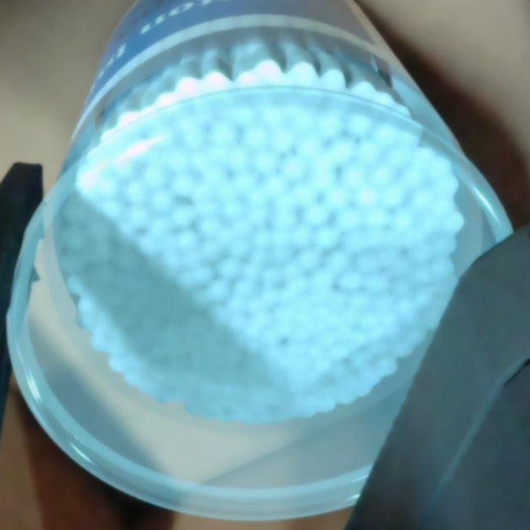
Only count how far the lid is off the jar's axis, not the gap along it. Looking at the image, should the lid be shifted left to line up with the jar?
No
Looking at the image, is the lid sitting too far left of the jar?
Yes
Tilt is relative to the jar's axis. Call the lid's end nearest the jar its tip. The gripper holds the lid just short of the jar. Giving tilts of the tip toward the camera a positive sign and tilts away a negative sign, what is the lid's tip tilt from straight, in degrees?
+4°
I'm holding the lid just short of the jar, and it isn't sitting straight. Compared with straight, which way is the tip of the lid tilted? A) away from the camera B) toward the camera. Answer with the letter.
B
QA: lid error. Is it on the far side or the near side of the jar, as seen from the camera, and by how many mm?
Far side, 3.3 mm
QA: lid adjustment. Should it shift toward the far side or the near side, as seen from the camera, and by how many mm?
Near side, 3.3 mm
